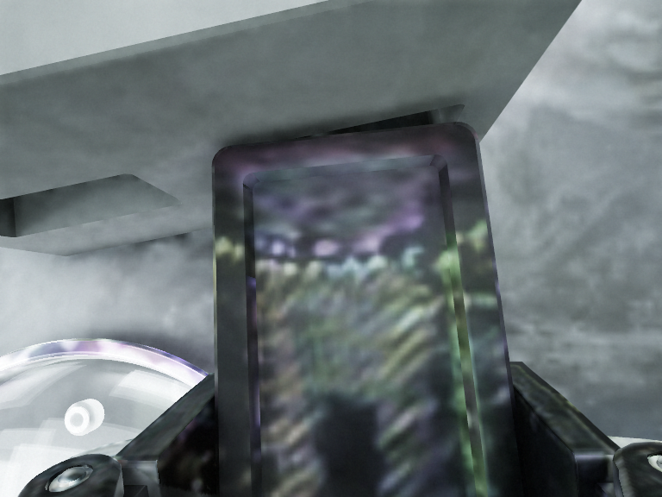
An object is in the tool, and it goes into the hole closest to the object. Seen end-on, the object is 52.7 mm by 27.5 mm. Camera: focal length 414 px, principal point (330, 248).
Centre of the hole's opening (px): (342, 153)
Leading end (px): (344, 158)
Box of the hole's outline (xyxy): [216, 102, 466, 189]
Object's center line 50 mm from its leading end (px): (361, 387)
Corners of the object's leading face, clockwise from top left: (214, 144), (472, 117), (447, 169), (252, 188)
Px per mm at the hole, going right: 4.1
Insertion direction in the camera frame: [-0.18, -0.97, 0.14]
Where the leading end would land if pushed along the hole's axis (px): (341, 141)
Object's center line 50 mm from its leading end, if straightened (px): (386, 382)
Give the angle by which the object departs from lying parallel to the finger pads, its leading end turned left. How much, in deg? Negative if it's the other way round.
1
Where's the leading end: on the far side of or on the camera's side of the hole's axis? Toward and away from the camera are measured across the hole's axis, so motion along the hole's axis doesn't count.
Camera's side
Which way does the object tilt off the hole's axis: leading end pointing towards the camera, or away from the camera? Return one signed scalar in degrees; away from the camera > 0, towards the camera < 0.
3
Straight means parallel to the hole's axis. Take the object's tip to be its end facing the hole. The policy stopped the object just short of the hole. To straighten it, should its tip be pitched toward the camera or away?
Its tip should be pitched toward the camera.
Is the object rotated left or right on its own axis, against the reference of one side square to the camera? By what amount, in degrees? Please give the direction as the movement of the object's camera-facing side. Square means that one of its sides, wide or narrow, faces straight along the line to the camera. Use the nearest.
Left, 2 degrees
